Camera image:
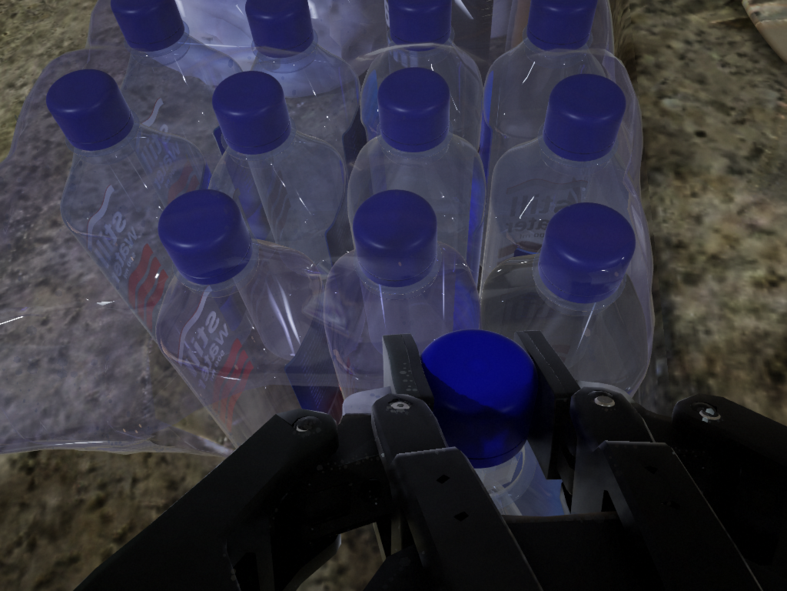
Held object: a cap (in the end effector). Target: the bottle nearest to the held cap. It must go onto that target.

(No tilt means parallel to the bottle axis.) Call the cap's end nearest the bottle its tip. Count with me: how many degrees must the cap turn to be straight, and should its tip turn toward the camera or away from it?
16 degrees, away from the camera.
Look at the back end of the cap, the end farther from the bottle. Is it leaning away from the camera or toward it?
Away
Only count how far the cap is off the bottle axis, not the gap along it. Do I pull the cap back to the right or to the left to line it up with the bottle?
right
